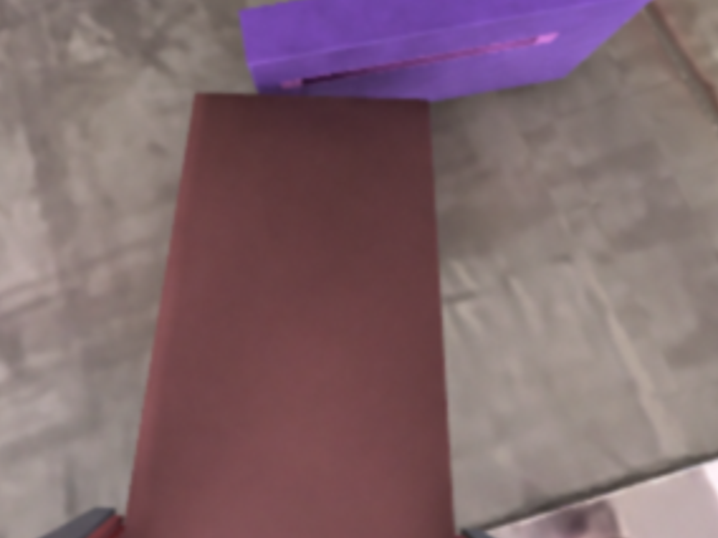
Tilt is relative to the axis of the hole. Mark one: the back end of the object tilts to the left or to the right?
left
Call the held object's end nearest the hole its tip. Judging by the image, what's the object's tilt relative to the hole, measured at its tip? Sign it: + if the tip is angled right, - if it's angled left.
10°
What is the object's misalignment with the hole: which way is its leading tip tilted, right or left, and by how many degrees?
Right, 10 degrees
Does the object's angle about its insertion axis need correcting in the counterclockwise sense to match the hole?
Yes.
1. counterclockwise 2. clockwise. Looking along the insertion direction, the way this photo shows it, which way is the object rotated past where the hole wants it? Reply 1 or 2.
2
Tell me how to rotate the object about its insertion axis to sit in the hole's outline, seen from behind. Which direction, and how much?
Counterclockwise, 3 degrees
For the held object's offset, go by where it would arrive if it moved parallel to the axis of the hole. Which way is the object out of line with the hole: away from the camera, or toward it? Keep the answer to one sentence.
It is out of line toward the camera.
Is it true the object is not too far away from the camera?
Yes
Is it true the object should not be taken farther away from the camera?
No
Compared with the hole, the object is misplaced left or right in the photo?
Left
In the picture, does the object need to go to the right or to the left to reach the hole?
It needs to go to the right.
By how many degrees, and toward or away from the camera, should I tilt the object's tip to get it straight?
17 degrees, toward the camera.
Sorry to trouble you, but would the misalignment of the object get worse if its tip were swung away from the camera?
Yes
